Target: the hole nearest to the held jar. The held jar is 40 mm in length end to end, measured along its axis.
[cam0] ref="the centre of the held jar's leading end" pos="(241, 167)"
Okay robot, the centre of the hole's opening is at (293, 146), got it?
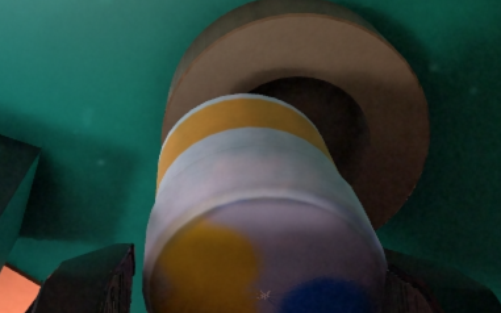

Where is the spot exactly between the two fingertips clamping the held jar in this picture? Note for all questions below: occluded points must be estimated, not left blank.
(254, 233)

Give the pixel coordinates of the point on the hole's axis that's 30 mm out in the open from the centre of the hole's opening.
(311, 211)

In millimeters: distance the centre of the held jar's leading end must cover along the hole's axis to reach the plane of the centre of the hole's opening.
21.8 mm

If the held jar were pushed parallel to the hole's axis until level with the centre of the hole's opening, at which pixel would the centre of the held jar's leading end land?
(238, 125)

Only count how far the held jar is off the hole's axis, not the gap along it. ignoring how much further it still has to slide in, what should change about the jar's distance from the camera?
make it farther

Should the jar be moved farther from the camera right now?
Yes

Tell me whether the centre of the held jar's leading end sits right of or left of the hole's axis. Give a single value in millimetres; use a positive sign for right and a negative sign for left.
-10.9

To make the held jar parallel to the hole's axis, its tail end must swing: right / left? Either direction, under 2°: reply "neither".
neither

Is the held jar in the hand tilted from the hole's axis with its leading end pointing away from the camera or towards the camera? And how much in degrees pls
Towards, 2.1°

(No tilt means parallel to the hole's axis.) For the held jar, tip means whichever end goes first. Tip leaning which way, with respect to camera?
Toward the camera.
